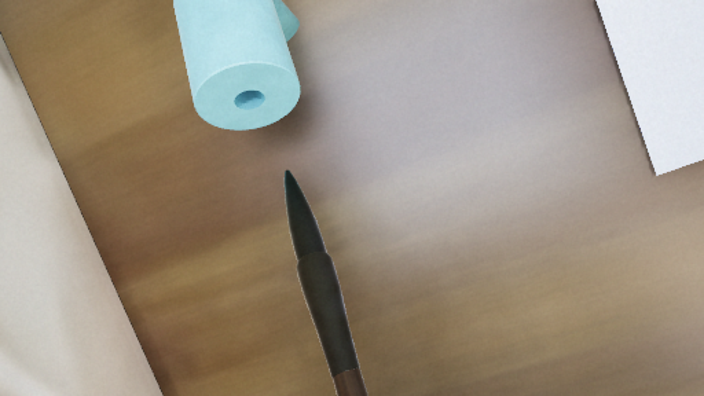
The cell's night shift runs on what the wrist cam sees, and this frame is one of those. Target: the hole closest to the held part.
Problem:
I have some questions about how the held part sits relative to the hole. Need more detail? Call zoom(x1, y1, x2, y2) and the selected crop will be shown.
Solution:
zoom(190, 60, 390, 260)
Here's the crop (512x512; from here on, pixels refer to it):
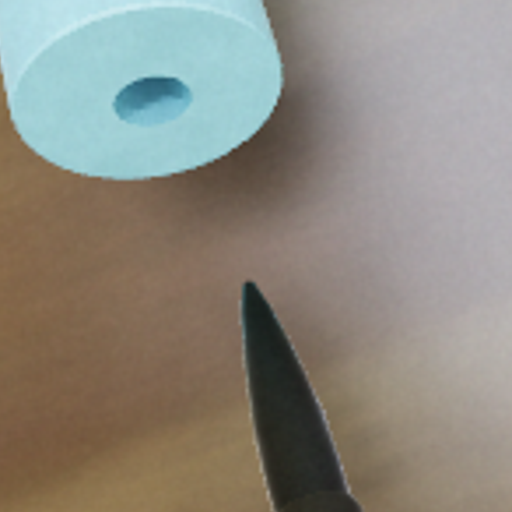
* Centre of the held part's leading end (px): (248, 282)
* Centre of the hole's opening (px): (153, 101)
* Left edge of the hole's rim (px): (114, 110)
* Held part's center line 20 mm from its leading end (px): (280, 395)
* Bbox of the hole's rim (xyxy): [113, 76, 191, 125]
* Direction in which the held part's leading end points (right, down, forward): [-0.31, -0.78, 0.54]
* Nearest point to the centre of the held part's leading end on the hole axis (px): (188, 234)
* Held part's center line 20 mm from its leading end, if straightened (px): (283, 409)
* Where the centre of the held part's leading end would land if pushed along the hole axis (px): (214, 162)

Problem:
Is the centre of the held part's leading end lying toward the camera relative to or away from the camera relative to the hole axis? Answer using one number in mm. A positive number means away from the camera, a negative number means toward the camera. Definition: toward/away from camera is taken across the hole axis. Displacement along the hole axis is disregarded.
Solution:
17.3

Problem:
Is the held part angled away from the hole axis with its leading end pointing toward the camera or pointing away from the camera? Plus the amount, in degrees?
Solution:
Away, 13°

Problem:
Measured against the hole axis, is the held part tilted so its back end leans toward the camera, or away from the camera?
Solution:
Toward
